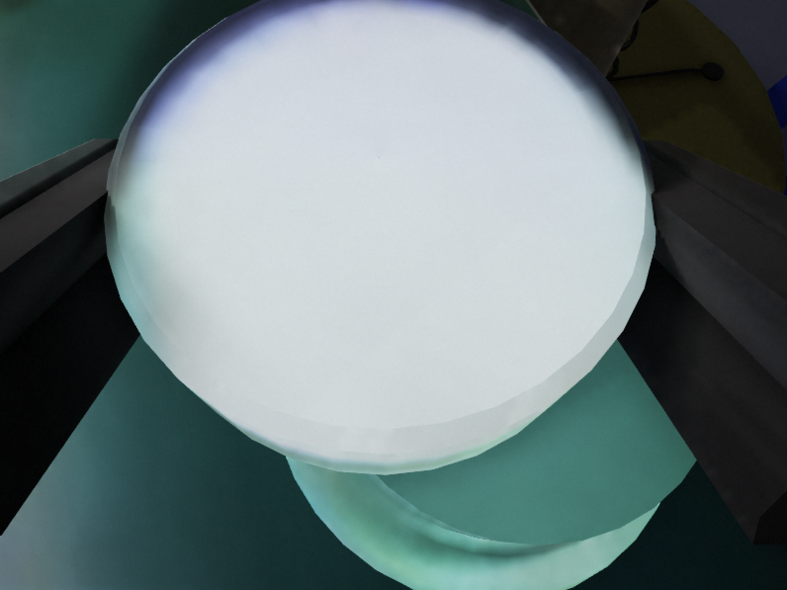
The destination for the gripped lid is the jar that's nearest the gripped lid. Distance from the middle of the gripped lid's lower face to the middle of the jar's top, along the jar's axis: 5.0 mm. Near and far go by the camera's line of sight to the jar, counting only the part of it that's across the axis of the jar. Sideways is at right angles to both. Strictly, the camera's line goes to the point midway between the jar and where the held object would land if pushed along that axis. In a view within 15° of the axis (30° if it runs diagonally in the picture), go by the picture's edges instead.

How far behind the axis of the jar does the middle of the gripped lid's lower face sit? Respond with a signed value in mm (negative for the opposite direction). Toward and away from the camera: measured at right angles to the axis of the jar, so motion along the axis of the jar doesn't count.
+3
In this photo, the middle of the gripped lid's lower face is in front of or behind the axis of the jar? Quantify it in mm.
3 mm behind
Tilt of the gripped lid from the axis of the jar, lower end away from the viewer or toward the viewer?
toward
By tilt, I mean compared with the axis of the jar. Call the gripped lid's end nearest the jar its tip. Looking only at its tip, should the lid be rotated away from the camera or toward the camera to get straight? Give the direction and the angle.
Away from the camera, 2°
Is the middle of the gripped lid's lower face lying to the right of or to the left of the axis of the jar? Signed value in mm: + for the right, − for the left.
-23
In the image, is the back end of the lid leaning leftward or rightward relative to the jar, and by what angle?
Leftward, 2°
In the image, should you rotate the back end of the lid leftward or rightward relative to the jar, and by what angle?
Rightward, 2°
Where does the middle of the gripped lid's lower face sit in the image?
(379, 231)
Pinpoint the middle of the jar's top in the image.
(514, 313)
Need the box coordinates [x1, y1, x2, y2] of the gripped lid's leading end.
[152, 61, 609, 472]
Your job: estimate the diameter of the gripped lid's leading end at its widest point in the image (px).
456
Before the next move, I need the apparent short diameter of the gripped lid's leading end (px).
411
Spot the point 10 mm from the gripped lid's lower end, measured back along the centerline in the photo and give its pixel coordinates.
(379, 198)
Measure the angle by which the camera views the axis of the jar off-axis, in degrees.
22
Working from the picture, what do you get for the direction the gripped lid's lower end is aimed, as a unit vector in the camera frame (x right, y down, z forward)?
[0.01, 0.48, 0.88]
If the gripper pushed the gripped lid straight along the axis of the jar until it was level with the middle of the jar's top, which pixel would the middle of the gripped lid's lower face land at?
(378, 245)
